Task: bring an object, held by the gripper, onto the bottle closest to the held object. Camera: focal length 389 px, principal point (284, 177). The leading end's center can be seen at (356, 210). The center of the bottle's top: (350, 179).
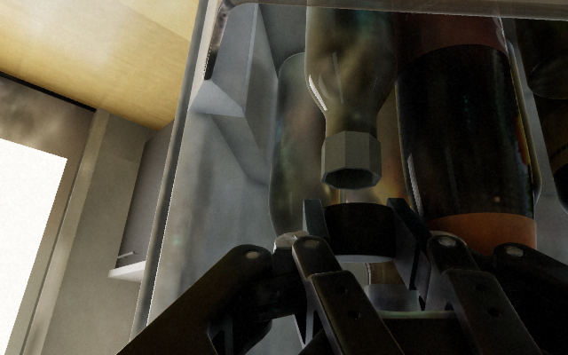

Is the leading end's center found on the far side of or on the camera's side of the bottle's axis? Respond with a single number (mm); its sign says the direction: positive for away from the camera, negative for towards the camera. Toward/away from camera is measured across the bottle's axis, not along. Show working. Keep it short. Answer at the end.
Leading end at (356, 210), bottle at (350, 179)
Gap along the axis ≈ 12.3 mm
Pushed straight on, it lands at (355, 183)
Its miss has a component of 4.0 px away from the camera
Scale that way ≈ 0.89 px/mm
Offset = 4.0 / 0.89 = 4.5 mm
Answer: 4.5
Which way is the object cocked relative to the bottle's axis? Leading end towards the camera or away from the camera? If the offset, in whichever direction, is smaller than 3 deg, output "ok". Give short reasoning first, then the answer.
If it were straight, the object would be seen about 72° from end-on
It's seen about 77° from end-on
Its rear end leans 77 - 72 = 5° away from the camera, so its leading end points towards the camera
Answer: towards
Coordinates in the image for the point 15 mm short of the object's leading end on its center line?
(357, 246)
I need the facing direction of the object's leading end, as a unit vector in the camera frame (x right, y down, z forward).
[0.03, -0.95, 0.30]
